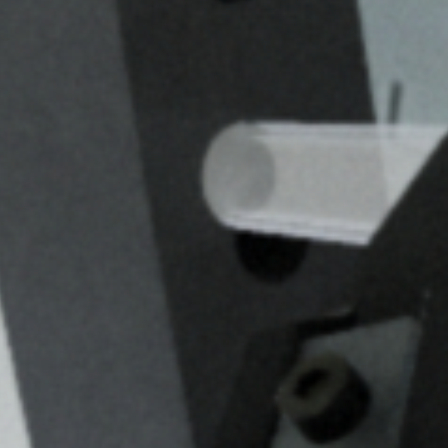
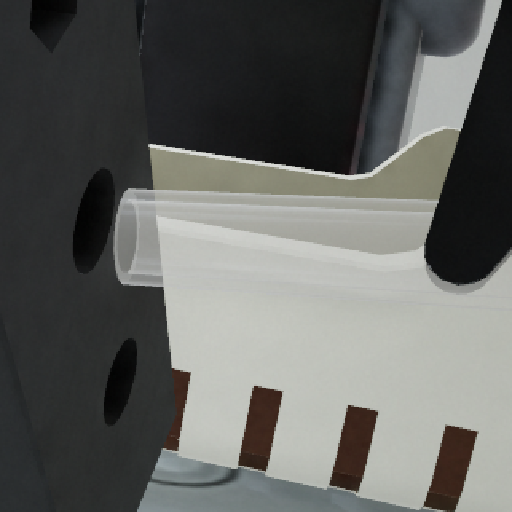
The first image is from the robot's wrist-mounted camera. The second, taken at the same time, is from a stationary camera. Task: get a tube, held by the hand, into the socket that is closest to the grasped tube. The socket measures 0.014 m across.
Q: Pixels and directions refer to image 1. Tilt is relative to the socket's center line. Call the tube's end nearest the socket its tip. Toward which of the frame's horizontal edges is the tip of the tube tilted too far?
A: Toward the top edge
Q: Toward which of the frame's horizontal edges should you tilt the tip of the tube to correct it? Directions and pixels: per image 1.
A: Toward the bottom edge
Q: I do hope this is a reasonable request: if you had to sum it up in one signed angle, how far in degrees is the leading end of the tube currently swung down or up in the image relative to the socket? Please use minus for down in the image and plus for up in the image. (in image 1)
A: +5°
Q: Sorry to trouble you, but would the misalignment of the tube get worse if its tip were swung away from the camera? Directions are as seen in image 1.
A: Yes
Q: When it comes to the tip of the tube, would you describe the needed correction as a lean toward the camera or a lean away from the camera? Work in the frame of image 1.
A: Toward
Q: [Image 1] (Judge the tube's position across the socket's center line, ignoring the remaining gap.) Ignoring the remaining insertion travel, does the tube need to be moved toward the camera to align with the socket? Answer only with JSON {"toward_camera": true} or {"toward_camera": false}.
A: {"toward_camera": false}
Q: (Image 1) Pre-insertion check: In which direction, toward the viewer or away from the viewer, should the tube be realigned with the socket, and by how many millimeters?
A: Away from the viewer, 6.4 mm
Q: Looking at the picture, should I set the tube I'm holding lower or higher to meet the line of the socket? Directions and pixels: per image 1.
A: lower
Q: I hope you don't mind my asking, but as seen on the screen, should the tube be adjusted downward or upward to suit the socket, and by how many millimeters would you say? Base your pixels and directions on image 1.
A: Downward, 6.9 mm
